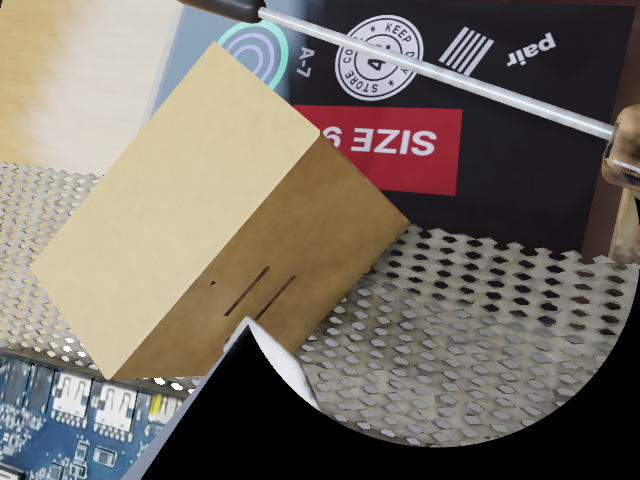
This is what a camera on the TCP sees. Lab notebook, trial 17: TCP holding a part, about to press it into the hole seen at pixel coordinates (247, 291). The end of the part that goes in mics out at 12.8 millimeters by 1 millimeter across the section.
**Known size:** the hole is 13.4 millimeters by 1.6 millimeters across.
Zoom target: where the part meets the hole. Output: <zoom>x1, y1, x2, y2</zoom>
<zoom>110, 240, 320, 450</zoom>
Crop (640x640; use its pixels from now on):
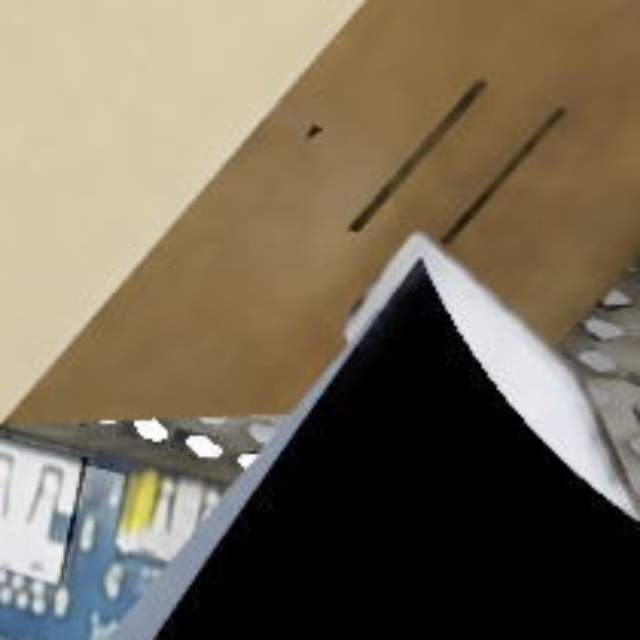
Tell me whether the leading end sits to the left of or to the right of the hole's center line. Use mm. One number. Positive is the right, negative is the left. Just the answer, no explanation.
-7.2
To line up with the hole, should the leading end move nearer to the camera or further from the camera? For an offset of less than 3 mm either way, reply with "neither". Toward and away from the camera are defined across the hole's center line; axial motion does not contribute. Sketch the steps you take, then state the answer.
Leading end at [374, 273], hole at [417, 156]
Gap along the axis ≈ 1.3 mm
Pushed straight in, it lands at [362, 260]
Its miss has a component of 42.0 px further from the camera
Scale that way ≈ 6.21 px/mm
Offset = 42.0 / 6.21 = 6.8 mm
Final answer: nearer
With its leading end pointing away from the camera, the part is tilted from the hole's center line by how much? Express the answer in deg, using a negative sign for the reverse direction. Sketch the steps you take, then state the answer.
If it were straight, the part would be seen about 67° from end-on
It's seen about 59° from end-on
Its rear end leans 67 - 59 = 8° nearer to the camera, so its leading end points further from the camera
Final answer: 8
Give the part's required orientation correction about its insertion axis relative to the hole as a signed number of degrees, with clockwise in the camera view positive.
14°
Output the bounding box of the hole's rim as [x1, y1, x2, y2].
[345, 78, 489, 232]
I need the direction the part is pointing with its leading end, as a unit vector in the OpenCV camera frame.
[-0.63, -0.58, 0.52]
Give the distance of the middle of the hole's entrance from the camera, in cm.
11.4 cm
